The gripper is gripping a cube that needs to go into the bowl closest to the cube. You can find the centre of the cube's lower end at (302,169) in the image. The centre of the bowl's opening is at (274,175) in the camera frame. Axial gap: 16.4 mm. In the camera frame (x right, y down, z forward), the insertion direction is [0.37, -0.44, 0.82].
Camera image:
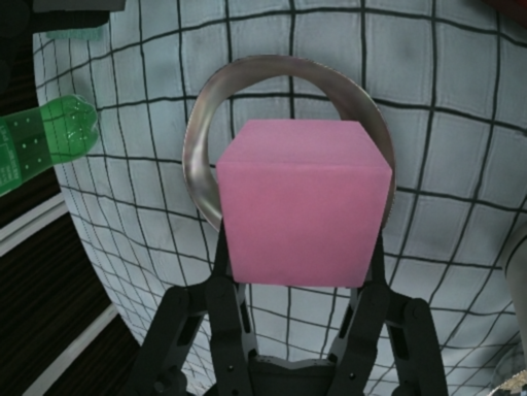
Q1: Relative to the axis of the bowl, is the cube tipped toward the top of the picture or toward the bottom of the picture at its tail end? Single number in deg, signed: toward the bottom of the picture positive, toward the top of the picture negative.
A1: 3
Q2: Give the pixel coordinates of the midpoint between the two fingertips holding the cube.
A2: (301,214)
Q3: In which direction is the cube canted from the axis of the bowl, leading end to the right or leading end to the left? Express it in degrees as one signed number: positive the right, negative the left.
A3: -13
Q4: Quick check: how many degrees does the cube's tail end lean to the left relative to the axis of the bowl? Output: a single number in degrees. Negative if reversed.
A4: -13
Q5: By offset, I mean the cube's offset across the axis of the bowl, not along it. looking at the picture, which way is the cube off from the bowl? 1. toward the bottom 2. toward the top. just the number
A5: 2
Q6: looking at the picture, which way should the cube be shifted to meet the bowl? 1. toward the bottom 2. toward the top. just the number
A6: 1
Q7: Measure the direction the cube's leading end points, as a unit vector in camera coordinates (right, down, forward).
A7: [0.14, -0.52, 0.84]
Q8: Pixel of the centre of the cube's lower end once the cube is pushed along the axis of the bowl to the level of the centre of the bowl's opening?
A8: (310,159)
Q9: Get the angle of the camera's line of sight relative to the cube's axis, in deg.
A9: 25
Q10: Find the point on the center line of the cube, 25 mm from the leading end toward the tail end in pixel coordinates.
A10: (302,196)
